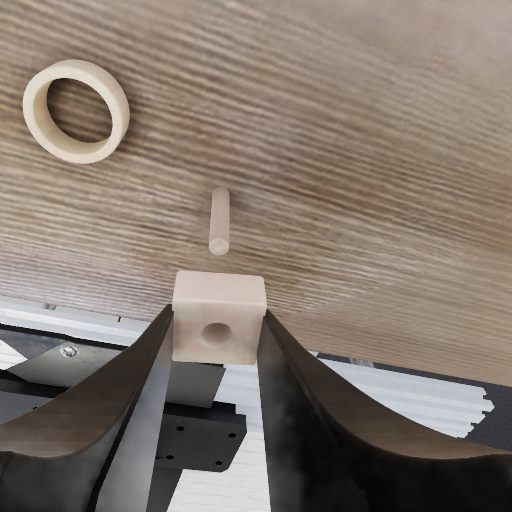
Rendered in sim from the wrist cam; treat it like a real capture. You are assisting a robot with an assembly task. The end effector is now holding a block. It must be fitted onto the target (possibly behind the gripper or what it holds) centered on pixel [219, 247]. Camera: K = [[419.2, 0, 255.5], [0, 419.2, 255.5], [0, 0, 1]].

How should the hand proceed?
Shift the block 3.8 mm towards the camera. Then slide it straight on.

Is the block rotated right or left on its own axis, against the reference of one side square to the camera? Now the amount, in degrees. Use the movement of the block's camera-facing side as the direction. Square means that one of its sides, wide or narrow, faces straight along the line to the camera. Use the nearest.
Right, 4 degrees
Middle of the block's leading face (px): (217, 304)
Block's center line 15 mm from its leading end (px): (216, 334)
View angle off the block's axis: 41 degrees
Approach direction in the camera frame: [-0.05, -0.57, 0.82]
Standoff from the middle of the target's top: 31.8 mm
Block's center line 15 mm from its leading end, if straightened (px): (216, 334)
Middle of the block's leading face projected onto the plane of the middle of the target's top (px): (219, 254)
